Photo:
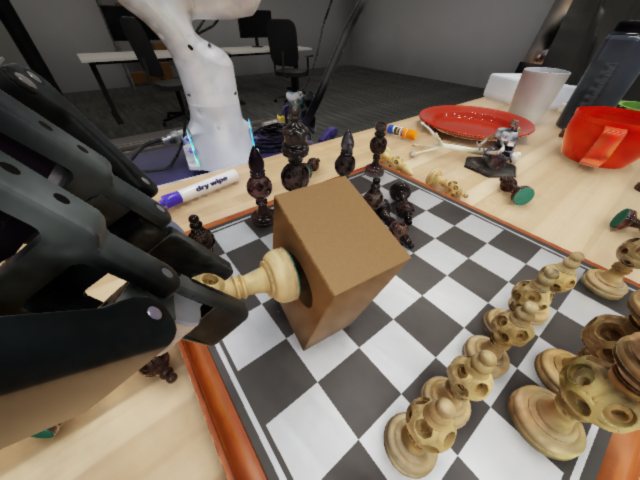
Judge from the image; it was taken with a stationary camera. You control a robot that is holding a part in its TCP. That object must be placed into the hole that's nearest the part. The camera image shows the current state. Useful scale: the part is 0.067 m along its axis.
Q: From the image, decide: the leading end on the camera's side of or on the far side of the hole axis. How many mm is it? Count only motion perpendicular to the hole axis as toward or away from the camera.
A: 2.3 mm to the camera's side
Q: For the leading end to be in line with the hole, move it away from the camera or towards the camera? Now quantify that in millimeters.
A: 2.3 mm away
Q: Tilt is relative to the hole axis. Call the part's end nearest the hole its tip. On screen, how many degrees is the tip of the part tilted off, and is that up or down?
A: 5°, down
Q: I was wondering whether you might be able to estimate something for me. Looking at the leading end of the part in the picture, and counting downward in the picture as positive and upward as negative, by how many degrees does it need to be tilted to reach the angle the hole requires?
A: -5°
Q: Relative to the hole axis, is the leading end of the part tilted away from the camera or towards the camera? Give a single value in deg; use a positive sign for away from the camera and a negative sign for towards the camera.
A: 4
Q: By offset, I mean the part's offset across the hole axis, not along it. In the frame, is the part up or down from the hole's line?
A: It's up from the line in the frame.
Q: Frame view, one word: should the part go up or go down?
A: down
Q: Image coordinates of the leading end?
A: (289, 273)
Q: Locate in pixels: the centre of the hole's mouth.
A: (297, 279)
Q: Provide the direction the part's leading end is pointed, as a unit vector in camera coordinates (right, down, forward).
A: [0.86, -0.23, 0.45]
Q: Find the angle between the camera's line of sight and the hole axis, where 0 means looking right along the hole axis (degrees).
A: 75
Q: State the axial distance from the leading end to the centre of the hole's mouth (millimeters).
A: 3.6
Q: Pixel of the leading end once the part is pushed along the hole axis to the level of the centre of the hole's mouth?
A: (295, 270)
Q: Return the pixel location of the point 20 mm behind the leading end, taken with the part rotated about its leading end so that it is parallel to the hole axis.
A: (252, 288)
